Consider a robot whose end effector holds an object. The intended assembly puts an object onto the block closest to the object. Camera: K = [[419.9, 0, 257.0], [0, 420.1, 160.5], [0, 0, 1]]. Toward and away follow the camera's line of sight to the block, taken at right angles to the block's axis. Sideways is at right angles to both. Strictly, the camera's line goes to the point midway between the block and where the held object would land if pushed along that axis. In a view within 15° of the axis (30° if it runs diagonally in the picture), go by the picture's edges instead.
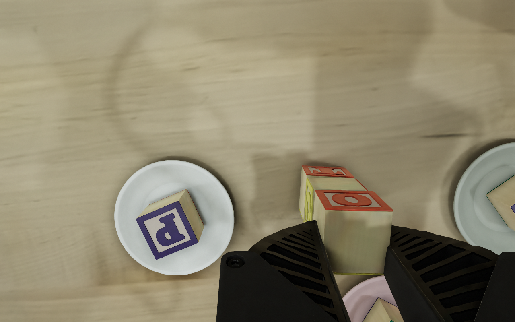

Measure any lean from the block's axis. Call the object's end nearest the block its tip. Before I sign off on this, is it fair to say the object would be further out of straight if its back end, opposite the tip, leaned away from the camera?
Yes
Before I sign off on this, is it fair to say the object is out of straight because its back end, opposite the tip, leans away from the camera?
Yes
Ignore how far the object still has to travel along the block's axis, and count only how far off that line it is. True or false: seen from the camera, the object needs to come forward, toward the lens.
False
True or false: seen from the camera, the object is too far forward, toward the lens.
True
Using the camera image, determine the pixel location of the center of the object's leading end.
[342, 219]
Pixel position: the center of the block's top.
[339, 215]
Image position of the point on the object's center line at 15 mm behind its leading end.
[349, 230]
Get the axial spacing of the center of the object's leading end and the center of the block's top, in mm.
19 mm
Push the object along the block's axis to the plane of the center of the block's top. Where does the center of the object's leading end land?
[335, 208]
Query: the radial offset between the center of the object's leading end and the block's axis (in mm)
4 mm
